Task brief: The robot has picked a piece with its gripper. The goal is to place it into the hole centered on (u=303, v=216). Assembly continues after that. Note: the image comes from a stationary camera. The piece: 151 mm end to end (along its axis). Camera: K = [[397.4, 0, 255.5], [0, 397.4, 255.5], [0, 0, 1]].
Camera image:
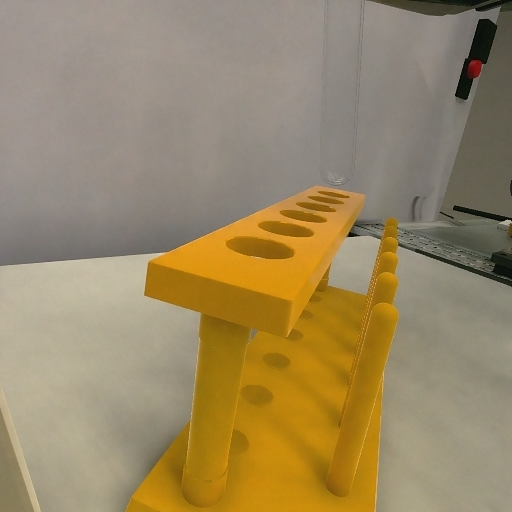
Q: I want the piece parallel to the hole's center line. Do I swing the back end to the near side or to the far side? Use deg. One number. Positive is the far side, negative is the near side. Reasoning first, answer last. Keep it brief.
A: If it were straight, the piece would be seen about 84° from end-on
It's seen about 81° from end-on
Its back end leans 84 - 81 = 3° to the near side, so its bottom points to the far side
=> +3
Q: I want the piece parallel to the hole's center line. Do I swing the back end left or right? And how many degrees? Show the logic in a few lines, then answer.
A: Bottom at (336, 185)
50 mm back along its center line: (341, 59)
If it were straight, that would be at (362, 61)
The difference has a component of 20.2 px left
At about 2.53 px/mm, that's 20.2 / 2.53 = 8.0 mm
Its back end leans asin(8.0 / 50) = 9° that way, so its bottom points right
=> 9° right
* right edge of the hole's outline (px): (327, 220)
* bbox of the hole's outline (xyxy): [280, 210, 327, 222]
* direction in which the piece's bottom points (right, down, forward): [0.02, 0.95, 0.32]
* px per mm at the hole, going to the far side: 0.4
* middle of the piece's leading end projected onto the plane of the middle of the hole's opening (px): (328, 222)
